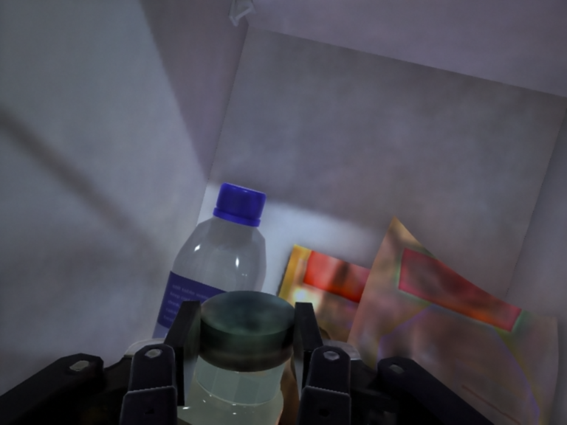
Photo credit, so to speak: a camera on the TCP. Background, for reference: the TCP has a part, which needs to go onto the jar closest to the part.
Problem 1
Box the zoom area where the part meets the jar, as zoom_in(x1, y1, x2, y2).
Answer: zoom_in(150, 255, 320, 425)
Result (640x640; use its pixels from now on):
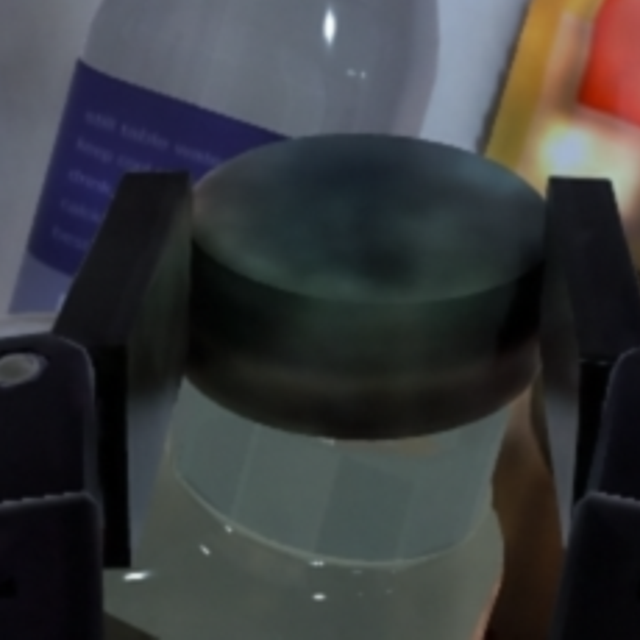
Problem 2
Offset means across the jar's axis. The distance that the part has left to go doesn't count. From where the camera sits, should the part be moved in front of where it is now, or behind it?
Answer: behind
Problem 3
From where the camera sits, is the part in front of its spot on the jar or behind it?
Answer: in front
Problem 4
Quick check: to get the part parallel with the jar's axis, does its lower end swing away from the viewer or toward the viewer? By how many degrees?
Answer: toward, 6°
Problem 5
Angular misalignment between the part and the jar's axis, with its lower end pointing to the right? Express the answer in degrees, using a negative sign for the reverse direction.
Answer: 10
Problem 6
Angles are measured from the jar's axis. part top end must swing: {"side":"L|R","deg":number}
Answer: {"side":"R","deg":10}
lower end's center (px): (360, 329)
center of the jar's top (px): (353, 370)
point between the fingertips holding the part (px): (367, 256)
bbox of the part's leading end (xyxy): [169, 243, 545, 441]
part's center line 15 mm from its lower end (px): (371, 211)
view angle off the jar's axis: 65°
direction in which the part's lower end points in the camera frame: [-0.10, 0.98, 0.16]
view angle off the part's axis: 61°
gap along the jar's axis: 6.2 mm
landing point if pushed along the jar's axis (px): (347, 378)
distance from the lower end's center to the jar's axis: 2.4 mm
